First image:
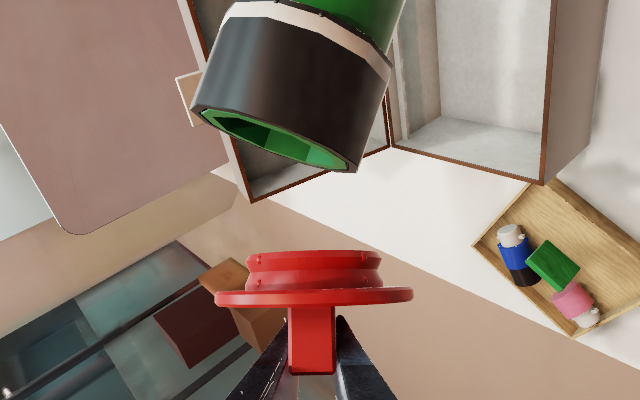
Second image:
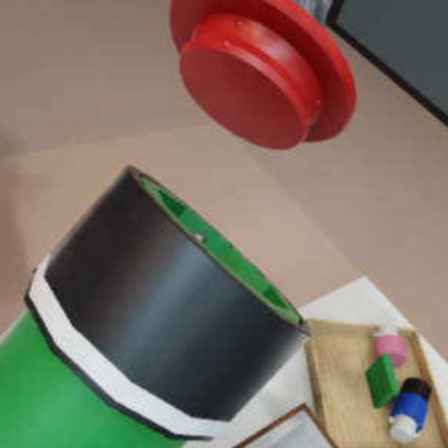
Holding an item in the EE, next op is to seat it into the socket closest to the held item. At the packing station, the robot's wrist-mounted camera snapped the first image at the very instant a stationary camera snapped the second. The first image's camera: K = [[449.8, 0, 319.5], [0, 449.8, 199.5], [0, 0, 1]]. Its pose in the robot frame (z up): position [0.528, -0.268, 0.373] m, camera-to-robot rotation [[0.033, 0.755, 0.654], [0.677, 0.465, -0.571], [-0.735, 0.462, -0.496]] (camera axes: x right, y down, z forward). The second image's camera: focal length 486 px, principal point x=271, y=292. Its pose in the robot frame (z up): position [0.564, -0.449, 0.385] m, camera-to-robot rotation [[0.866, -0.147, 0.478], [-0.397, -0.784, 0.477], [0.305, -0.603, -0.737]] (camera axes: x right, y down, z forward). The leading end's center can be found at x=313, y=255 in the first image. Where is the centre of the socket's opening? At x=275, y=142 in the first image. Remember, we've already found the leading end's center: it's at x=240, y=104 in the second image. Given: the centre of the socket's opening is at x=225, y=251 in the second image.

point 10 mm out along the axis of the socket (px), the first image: x=265, y=169
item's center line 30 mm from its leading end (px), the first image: x=316, y=358
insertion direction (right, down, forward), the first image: [0.33, -0.94, 0.07]
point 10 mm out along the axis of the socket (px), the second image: x=252, y=221
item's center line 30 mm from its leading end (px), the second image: x=290, y=22
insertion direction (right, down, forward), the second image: [-0.68, 0.73, 0.09]
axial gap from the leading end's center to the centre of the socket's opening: 31.5 mm
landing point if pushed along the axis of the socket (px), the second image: x=166, y=187
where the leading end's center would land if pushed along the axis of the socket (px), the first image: x=347, y=158

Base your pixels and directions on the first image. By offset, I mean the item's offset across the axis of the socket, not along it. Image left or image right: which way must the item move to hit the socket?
Image left

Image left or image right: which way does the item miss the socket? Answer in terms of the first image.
Image right

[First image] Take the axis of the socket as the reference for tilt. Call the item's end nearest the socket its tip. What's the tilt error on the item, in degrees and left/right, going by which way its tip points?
20° left

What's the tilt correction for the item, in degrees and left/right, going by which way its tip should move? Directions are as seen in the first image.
20° right

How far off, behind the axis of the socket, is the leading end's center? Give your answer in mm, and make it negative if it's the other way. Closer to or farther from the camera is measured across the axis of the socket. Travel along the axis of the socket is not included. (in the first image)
-19.6

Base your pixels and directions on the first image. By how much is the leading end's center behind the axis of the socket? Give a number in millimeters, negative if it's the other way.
-19.6

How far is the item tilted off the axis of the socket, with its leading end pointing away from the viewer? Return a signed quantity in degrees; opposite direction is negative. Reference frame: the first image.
9

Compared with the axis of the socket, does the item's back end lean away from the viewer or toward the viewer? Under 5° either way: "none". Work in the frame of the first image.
toward

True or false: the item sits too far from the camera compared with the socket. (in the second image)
True

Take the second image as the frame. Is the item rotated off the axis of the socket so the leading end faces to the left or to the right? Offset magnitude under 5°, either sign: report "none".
right

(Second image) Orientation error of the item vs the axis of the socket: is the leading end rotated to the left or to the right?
right
